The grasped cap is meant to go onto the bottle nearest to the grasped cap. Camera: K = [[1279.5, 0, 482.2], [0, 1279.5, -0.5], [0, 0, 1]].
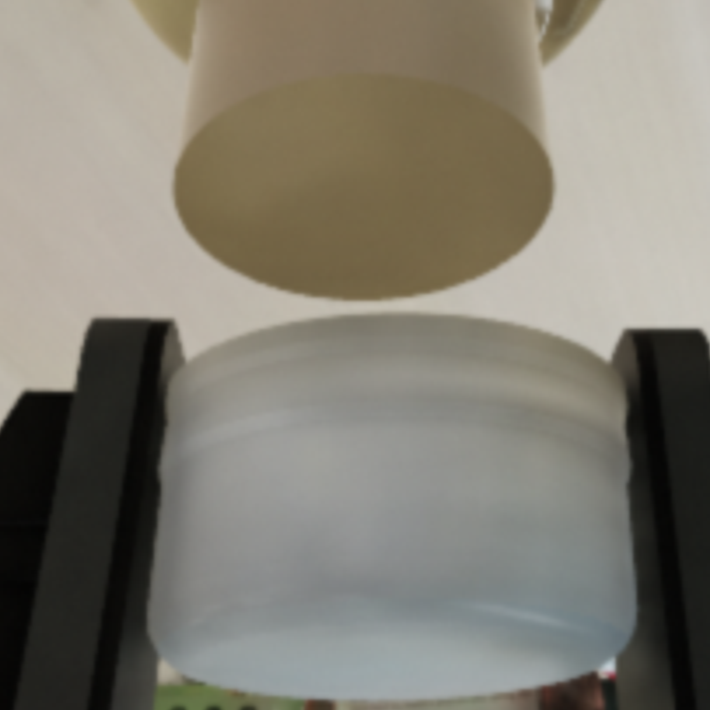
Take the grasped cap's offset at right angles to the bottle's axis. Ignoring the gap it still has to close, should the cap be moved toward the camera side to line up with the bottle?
Yes
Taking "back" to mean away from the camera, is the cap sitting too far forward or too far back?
too far back
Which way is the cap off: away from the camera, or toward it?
away
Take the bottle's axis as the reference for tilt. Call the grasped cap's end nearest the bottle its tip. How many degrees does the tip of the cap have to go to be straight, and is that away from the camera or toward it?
8°, away from the camera
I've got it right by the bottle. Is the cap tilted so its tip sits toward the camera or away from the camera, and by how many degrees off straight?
Tip toward the camera, 8°
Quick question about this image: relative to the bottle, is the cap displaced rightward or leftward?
It's displaced rightward.
